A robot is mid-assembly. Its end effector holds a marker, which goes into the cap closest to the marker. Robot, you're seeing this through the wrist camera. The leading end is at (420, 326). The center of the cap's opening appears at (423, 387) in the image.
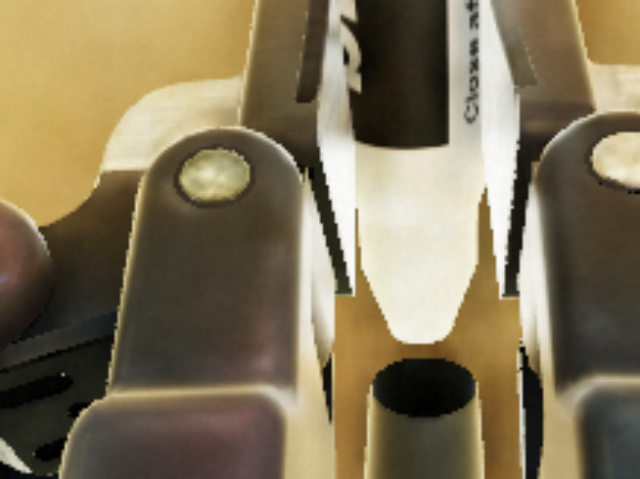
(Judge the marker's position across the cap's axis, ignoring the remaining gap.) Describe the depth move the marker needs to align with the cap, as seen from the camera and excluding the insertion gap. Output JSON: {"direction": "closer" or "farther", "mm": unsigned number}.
{"direction": "farther", "mm": 2.0}
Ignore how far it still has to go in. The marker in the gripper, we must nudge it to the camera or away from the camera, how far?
Away from the camera, 2.0 mm.
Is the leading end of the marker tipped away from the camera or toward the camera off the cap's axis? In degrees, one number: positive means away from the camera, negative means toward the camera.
3
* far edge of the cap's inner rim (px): (423, 358)
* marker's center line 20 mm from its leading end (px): (416, 188)
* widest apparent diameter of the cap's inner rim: 104 px
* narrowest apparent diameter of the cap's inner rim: 60 px
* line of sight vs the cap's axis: 55 deg
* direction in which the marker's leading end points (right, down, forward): [0.06, 0.81, 0.58]
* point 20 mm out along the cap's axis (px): (423, 261)
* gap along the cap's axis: 11.4 mm
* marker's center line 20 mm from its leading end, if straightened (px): (419, 184)
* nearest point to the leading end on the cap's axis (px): (423, 318)
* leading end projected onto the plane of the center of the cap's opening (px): (421, 395)
